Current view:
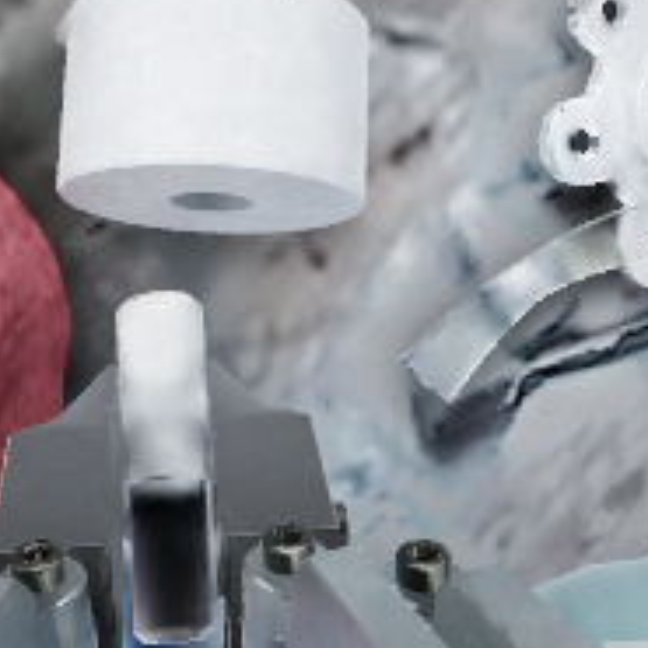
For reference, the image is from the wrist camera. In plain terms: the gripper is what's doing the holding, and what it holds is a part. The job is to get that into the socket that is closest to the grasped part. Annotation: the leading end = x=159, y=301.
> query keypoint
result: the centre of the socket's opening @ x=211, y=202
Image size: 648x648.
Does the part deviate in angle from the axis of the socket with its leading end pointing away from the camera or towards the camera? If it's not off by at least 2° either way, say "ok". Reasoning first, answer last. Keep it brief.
If it were straight, the part would be seen about 82° from end-on
It's seen about 74° from end-on
Its rear end leans 82 - 74 = 8° towards the camera, so its leading end points away from the camera
So: away
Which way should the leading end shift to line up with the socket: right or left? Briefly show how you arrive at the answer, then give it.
Leading end at x=159, y=301, socket at x=211, y=202
Gap along the axis ≈ 16.5 mm
Pushed straight in, it lands at x=165, y=194
Its miss has a component of 46.3 px left
Scale that way ≈ 6.48 px/mm
Offset = 46.3 / 6.48 = 7.1 mm
So: right
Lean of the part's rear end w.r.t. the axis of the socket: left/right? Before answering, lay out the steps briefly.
Leading end at x=159, y=301
30 mm back along its center line: x=168, y=503
If it were straight, that would be at x=148, y=505
The difference has a component of 20.4 px right
At about 6.96 px/mm, that's 20.4 / 6.96 = 2.9 mm
Its rear end leans asin(2.9 / 30) = 6° that way, so its leading end points left
So: right
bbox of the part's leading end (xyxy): [117, 288, 201, 312]
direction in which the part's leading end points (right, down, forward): [-0.07, -0.94, 0.33]
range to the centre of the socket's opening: 19.8 cm
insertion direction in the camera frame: [0.04, -0.98, 0.21]
